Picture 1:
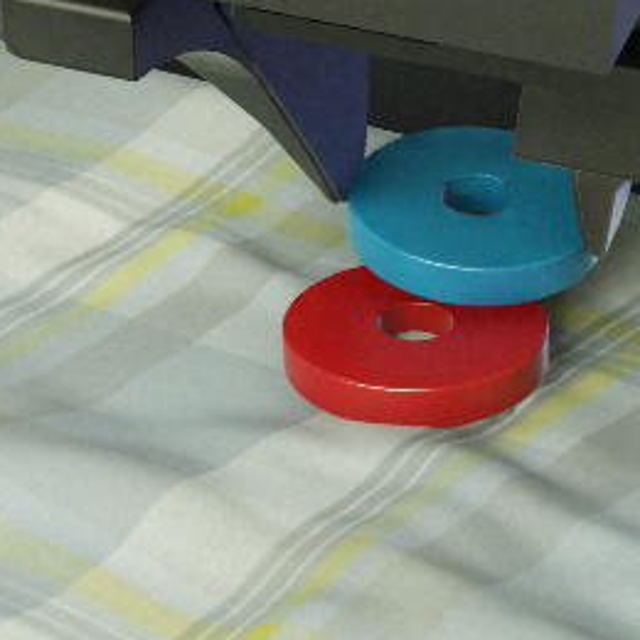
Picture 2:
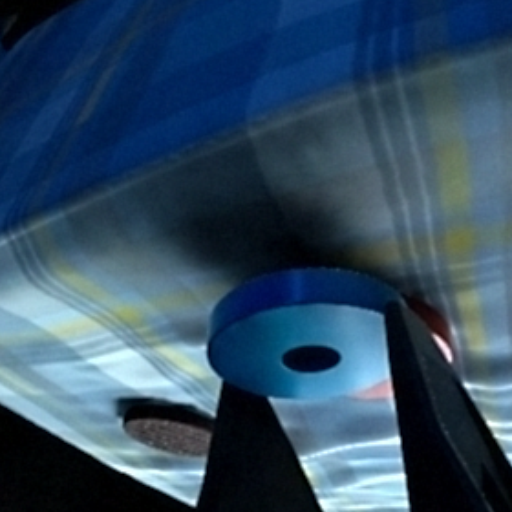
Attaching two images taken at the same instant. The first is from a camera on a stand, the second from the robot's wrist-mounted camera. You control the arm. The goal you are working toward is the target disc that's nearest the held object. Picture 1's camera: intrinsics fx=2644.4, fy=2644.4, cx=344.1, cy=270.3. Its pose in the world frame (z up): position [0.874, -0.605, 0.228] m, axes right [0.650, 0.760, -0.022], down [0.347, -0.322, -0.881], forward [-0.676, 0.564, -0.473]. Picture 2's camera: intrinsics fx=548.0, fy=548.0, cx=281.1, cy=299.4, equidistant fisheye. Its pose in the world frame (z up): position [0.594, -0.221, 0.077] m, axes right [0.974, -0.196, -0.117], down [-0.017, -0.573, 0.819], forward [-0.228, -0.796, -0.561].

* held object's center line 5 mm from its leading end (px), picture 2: (309, 347)
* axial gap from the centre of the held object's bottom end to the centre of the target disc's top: 4.0 mm

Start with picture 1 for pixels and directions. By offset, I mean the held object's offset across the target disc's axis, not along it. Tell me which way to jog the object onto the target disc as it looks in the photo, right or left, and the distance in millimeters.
Left, 10.2 millimeters

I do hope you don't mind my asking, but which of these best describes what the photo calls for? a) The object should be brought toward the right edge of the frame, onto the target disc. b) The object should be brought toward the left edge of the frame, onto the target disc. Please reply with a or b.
b
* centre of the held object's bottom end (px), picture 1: (474, 232)
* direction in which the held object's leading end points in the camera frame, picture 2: [-0.02, -0.83, 0.55]
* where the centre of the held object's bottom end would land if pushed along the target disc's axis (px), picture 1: (474, 252)
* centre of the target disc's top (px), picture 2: (366, 363)

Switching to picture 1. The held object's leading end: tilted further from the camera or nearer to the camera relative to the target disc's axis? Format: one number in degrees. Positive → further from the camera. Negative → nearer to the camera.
+7.1
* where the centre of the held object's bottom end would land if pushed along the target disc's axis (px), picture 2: (310, 312)
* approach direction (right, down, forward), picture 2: [0.12, -0.82, 0.56]
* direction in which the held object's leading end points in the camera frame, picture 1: [-0.03, 0.81, 0.58]

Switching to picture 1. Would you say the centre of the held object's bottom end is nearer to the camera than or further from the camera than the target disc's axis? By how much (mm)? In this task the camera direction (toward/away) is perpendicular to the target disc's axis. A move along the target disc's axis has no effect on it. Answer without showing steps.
24.4 mm further
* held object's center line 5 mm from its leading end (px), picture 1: (476, 209)
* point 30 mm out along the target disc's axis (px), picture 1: (413, 160)
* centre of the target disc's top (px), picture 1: (415, 320)

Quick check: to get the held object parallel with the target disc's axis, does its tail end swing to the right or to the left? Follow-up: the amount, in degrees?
3.3° left
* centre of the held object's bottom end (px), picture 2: (308, 327)
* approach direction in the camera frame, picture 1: [0.02, 0.88, 0.47]

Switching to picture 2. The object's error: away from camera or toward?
Toward the camera.

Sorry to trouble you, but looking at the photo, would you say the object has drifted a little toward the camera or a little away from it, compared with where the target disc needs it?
toward
